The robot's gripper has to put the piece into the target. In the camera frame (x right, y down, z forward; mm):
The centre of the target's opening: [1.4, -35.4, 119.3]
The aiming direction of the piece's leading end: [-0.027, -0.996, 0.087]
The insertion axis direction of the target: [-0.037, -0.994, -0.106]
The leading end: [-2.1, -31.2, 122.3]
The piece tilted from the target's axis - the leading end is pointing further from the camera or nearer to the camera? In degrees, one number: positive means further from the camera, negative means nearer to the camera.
+11.1

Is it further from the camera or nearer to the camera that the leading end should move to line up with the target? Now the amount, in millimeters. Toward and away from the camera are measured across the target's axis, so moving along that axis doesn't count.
nearer, 2.5 mm

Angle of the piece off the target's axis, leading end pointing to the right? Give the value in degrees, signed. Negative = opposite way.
+0.5

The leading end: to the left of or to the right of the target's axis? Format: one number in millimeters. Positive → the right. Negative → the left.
-3.6
